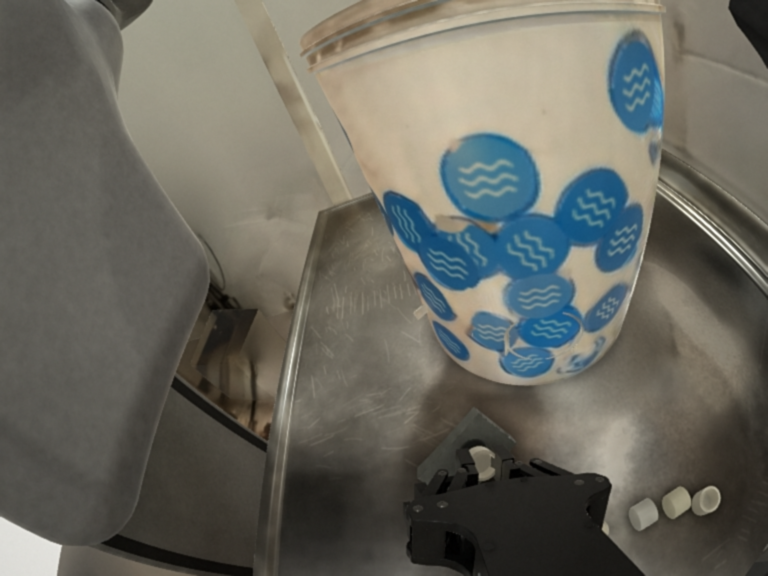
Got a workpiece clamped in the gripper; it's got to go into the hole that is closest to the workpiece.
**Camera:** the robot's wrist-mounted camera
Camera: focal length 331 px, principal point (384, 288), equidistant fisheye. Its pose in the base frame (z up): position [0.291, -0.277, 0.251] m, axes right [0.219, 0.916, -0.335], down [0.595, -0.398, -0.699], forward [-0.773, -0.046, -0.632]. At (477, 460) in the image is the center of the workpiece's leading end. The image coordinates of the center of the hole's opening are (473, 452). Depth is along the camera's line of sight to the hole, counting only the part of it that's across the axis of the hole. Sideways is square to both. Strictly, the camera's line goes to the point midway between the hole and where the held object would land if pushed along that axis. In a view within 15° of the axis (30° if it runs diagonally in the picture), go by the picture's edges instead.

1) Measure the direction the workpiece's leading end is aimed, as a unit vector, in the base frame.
[-0.55, -0.11, -0.83]

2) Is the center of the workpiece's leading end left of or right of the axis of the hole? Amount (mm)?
Right, 0.2 mm

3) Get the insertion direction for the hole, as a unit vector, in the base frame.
[-0.67, 0.00, -0.74]

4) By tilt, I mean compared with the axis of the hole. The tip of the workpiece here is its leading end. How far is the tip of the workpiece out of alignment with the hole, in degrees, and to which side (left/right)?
7 degrees, left

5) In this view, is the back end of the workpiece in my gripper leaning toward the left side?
No

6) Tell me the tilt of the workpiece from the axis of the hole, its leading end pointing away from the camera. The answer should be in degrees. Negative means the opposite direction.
9

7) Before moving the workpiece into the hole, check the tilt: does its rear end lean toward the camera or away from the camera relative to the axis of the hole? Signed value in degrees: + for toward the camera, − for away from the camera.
9

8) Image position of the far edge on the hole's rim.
(479, 464)

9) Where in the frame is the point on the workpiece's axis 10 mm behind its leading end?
(481, 464)

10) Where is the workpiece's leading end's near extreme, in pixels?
(471, 447)

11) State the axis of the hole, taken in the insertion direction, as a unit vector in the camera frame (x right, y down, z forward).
[0.10, 0.11, 0.99]

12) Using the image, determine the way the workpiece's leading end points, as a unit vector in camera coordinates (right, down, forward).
[0.05, 0.30, 0.95]

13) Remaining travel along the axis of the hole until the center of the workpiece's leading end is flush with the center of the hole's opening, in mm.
14.5 mm

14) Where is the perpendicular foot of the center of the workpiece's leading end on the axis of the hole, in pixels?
(477, 461)
